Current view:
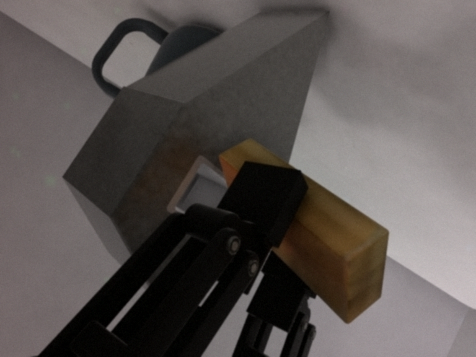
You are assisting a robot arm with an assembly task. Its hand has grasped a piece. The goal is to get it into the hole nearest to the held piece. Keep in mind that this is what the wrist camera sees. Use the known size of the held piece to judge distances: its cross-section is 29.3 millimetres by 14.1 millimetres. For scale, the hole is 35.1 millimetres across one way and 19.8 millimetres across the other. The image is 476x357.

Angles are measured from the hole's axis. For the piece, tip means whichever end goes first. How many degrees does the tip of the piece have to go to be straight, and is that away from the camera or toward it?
5°, toward the camera
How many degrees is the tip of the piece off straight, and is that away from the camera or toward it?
5°, away from the camera
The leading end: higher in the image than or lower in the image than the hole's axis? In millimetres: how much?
13.6 mm higher
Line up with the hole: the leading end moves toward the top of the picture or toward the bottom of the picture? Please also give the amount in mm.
13.6 mm down
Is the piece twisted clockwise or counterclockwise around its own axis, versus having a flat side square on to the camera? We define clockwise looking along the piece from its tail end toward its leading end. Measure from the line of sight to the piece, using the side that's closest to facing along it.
Clockwise
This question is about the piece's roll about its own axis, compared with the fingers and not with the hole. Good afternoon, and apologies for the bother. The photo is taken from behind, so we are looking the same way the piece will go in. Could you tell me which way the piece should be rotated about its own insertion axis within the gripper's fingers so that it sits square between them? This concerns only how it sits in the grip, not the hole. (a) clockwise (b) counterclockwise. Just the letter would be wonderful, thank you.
b
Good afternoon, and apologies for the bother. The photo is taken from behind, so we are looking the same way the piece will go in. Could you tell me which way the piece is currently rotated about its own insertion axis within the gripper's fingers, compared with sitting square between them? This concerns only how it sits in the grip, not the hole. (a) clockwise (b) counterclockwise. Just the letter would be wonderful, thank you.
a
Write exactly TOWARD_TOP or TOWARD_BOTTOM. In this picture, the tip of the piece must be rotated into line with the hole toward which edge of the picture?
TOWARD_BOTTOM
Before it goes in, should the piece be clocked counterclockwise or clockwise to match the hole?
counterclockwise
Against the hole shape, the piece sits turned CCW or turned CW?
CW
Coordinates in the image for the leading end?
[241, 176]
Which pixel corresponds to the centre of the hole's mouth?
[215, 203]
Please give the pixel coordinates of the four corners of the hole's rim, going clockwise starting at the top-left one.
[202, 162], [249, 198], [226, 238], [173, 208]
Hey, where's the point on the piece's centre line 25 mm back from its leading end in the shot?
[283, 211]
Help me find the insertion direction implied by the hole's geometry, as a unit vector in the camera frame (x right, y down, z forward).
[-0.69, -0.30, 0.66]
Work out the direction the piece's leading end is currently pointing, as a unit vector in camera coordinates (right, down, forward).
[-0.53, -0.46, 0.71]
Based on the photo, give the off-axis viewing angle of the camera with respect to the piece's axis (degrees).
45
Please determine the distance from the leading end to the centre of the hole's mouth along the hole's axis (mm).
9.3
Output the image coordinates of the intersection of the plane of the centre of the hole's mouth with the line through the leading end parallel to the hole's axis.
[225, 169]
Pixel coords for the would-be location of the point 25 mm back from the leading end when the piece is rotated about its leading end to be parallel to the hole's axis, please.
[294, 199]
